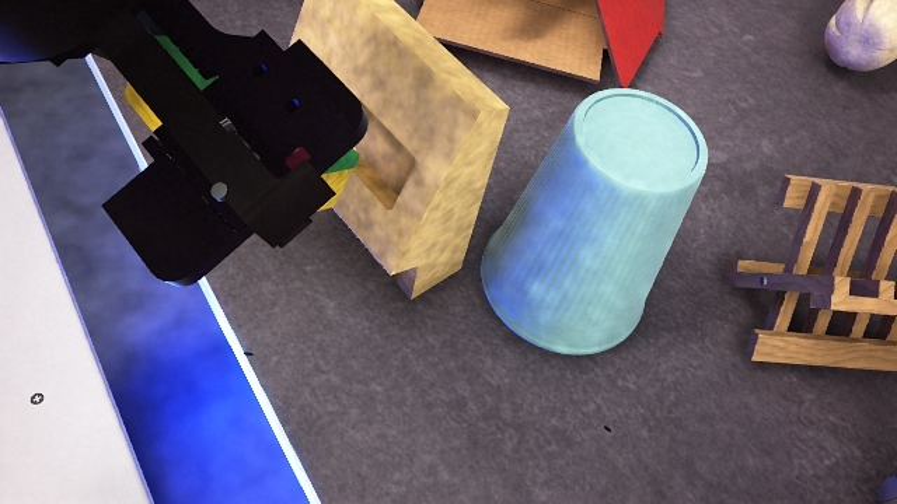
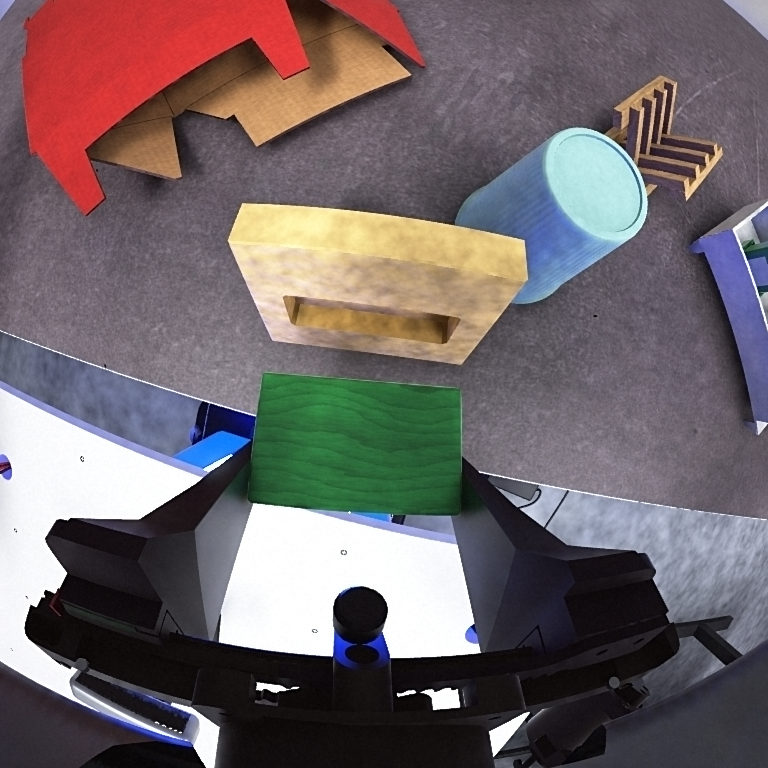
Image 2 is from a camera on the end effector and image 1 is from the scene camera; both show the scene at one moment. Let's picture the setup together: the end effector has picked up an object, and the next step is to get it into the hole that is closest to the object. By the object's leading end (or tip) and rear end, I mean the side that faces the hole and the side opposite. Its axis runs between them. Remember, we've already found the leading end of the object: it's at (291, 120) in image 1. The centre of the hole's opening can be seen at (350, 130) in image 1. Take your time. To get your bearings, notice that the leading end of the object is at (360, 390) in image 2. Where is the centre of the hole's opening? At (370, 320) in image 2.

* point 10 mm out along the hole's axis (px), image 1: (332, 132)
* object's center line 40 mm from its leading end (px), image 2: (354, 495)
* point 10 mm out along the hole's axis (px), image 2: (367, 341)
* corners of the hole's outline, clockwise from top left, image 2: (281, 294), (462, 318), (445, 344), (291, 325)
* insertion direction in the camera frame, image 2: [0.11, -0.95, 0.29]
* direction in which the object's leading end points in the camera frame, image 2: [0.05, -0.94, 0.33]
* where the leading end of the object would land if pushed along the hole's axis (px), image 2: (371, 311)
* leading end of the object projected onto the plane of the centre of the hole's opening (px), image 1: (357, 112)

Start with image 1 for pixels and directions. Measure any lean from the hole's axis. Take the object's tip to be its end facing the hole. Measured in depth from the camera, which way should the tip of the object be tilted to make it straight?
Toward the camera

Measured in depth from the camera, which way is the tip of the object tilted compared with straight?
Away from the camera

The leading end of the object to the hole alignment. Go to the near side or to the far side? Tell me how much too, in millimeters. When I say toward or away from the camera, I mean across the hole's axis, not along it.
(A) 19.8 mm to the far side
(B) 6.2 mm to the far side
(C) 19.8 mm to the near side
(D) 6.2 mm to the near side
B

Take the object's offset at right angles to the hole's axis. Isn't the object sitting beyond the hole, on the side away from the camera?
No

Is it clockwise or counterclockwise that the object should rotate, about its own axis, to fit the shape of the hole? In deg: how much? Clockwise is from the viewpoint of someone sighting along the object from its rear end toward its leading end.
counterclockwise, 2 deg

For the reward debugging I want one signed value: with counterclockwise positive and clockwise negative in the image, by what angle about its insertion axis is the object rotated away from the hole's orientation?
-2°
